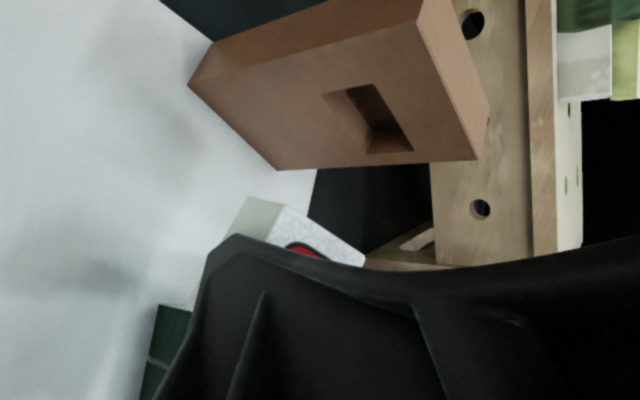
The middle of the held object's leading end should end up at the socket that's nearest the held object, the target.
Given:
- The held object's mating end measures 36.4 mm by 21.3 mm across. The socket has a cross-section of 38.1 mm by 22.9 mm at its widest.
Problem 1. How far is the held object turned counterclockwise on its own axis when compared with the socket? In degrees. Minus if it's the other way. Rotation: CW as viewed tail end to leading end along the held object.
9

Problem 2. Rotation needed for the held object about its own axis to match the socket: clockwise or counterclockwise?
Clockwise
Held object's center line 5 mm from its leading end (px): (301, 240)
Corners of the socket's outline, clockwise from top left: (319, 93), (373, 83), (415, 151), (365, 154)
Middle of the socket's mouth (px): (369, 123)

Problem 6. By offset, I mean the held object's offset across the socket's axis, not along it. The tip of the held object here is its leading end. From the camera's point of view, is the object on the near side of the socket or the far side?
The near side.

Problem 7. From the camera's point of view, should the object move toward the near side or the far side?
Toward the far side.
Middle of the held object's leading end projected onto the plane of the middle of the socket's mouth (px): (356, 98)

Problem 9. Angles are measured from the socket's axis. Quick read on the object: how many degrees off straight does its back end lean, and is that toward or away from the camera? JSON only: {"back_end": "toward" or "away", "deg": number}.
{"back_end": "away", "deg": 12}

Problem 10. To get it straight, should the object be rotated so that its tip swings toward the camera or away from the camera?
Away from the camera
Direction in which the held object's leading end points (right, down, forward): [0.44, -0.87, 0.21]
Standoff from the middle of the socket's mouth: 51.8 mm

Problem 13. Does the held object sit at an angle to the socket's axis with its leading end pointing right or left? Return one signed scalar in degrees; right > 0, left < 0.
7

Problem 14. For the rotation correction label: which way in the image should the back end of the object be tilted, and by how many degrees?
Right, 7°
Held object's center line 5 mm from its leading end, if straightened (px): (303, 240)
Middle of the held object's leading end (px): (308, 225)
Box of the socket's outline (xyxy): [319, 83, 415, 154]
